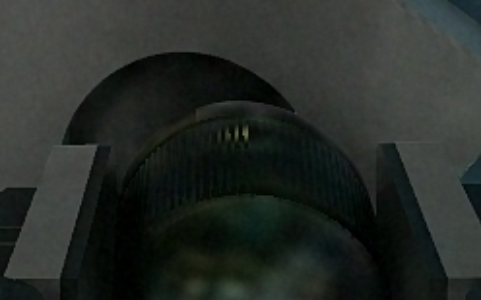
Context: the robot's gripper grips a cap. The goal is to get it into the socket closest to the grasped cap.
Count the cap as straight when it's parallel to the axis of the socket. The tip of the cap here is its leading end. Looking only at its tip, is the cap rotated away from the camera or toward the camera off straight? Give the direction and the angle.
Toward the camera, 2°
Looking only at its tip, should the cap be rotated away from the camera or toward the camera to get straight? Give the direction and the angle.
Away from the camera, 2°
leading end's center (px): (244, 217)
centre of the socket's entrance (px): (188, 177)
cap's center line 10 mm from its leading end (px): (246, 263)
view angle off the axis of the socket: 26 degrees
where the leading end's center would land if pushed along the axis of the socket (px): (243, 178)
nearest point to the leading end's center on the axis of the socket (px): (185, 216)
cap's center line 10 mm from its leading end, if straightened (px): (245, 260)
